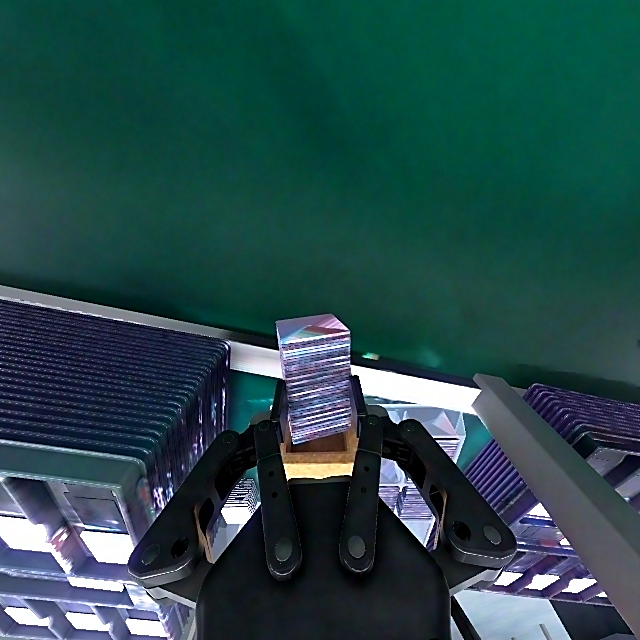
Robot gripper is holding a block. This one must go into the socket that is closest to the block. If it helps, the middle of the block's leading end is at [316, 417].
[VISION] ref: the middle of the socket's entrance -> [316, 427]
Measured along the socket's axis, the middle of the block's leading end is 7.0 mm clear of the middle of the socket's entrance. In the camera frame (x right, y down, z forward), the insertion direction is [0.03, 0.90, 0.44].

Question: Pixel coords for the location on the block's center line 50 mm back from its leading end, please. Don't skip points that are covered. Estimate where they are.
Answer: [313, 369]
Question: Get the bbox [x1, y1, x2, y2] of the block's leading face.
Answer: [286, 397, 351, 444]
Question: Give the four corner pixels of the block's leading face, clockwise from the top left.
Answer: [286, 407], [334, 397], [351, 429], [293, 444]
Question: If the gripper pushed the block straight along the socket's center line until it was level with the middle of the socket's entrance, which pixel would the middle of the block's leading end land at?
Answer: [316, 423]
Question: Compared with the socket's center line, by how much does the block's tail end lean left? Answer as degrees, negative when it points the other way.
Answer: +1
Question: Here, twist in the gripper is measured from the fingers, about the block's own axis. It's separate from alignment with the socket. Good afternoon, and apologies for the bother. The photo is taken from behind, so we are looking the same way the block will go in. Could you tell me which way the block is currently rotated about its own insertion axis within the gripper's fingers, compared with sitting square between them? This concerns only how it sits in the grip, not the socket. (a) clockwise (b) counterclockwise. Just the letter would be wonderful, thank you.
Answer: b
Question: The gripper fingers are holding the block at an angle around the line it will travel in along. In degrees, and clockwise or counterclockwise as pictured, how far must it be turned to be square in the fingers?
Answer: 14 degrees, clockwise
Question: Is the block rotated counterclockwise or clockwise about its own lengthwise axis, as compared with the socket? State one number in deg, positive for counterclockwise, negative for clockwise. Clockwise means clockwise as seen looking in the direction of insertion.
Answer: +15
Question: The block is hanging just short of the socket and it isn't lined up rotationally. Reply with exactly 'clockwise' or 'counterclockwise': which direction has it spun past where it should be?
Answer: counterclockwise
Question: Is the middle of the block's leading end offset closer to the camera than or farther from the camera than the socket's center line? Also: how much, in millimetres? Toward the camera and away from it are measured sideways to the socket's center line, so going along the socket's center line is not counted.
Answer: farther, 4.6 mm
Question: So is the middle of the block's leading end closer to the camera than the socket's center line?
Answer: no
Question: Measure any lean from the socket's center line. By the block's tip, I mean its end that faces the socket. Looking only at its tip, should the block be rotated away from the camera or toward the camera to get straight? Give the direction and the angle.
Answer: Away from the camera, 7°
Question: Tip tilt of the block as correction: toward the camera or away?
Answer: As correction, the tip should be tilted 7° away from the camera.
